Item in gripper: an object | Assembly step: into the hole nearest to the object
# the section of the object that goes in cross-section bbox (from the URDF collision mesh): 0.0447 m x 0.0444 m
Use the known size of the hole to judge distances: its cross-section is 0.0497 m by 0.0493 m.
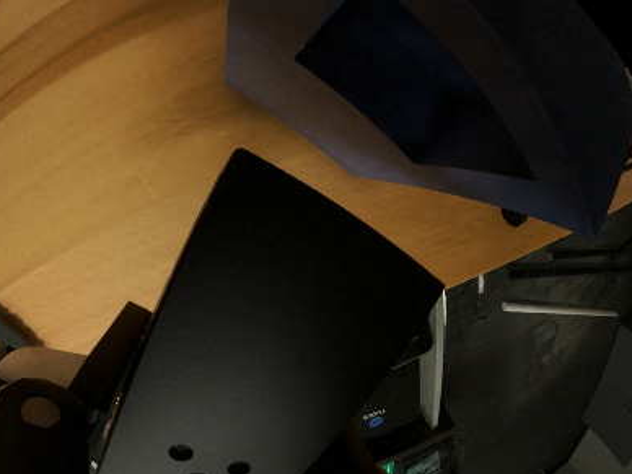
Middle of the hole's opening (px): [402, 98]
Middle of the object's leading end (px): [321, 208]
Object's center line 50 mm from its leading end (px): [217, 384]
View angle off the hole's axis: 61°
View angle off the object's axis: 85°
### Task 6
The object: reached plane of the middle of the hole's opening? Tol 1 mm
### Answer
No
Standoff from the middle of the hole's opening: 34.1 mm
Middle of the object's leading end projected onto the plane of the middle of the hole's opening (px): [403, 97]
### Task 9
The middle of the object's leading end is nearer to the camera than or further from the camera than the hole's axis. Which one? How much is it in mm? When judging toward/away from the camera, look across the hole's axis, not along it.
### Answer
Nearer, 0.8 mm
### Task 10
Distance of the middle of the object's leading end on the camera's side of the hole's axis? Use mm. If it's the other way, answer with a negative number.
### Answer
0.8
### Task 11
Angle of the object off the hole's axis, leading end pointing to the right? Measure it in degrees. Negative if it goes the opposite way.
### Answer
-7
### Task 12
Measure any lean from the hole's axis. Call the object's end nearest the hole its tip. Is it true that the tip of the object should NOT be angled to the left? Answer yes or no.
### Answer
yes
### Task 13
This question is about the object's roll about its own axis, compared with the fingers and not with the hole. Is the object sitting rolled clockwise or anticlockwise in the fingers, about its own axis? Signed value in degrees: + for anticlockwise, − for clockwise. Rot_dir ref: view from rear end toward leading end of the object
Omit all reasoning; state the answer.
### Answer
-1
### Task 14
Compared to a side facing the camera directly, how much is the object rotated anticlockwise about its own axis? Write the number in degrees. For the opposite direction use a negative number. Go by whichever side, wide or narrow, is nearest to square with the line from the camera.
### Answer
-19
